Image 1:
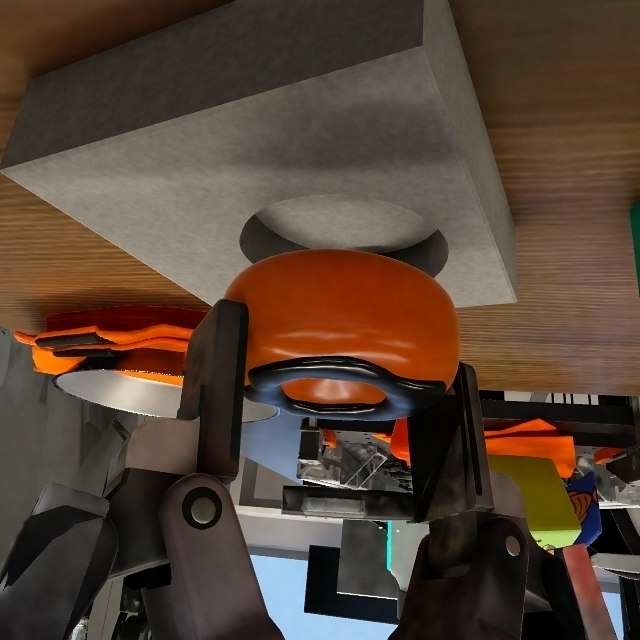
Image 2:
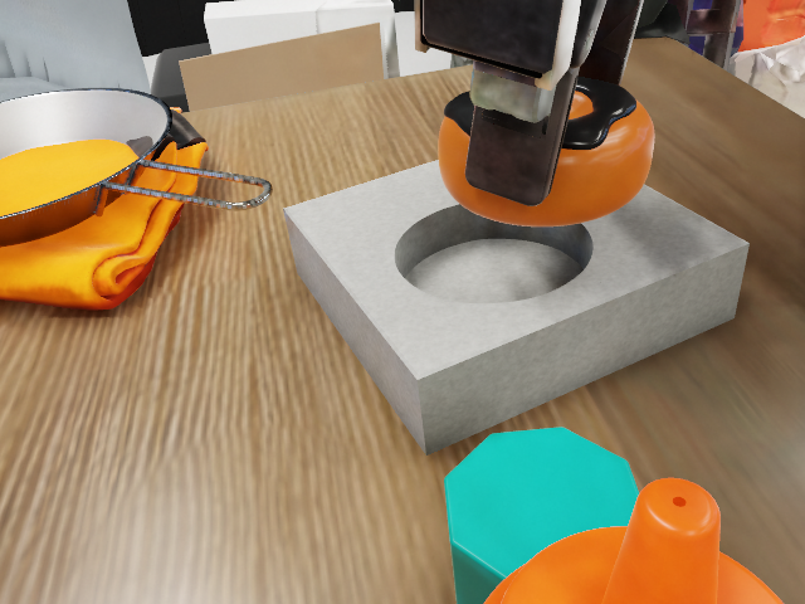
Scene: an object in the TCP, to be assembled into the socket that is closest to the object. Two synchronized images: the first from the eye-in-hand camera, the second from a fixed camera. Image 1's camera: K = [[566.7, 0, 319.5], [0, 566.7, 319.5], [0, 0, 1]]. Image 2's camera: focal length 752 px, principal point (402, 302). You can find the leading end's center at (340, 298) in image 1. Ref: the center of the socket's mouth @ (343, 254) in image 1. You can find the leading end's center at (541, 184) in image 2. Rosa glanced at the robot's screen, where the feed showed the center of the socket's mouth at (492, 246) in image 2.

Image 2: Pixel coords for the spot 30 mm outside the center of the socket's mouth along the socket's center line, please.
(489, 161)
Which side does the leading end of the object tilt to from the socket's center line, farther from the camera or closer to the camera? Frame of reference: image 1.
Farther
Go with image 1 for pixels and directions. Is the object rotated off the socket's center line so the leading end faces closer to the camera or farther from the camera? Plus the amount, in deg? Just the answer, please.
2° farther
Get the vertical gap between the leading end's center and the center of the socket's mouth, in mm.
21
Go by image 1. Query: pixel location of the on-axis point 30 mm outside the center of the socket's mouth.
(335, 351)
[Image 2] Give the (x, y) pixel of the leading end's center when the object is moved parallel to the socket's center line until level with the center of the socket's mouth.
(541, 242)
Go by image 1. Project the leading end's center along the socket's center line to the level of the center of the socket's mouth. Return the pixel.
(345, 227)
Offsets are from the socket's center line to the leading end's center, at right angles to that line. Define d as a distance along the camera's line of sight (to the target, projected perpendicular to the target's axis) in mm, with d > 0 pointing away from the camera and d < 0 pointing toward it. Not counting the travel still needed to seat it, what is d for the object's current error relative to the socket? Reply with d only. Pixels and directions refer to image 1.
-16
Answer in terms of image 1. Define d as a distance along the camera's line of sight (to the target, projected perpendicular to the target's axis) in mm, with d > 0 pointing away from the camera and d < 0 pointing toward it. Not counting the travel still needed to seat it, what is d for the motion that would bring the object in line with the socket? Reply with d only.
16
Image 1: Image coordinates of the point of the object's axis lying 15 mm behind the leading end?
(336, 353)
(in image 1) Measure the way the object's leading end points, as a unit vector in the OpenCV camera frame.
[0.08, -0.92, 0.38]
